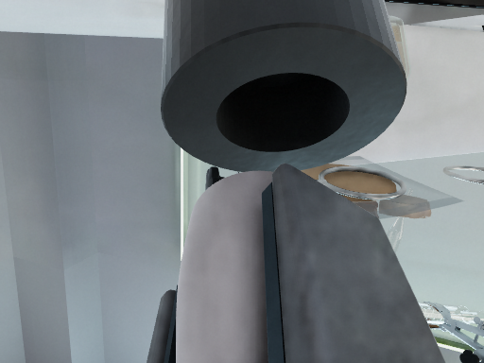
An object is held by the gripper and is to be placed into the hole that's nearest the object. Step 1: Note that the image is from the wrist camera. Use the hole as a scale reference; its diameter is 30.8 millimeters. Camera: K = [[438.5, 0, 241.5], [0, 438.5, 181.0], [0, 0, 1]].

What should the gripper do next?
Tilt the object's rear end 29.3 degrees away from the camera, pivoting on its leading end. Shift the object 8 mm right and 4 mm towards the camera. Then slide it straight in.
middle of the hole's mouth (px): (282, 117)
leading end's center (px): (258, 227)
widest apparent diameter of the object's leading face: 137 px
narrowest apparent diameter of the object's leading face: 106 px
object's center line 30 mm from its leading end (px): (260, 348)
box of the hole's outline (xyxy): [216, 72, 349, 152]
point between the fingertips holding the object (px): (262, 263)
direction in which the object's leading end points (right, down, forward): [0.02, -0.56, 0.83]
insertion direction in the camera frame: [-0.05, -0.89, 0.46]
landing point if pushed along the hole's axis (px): (251, 130)
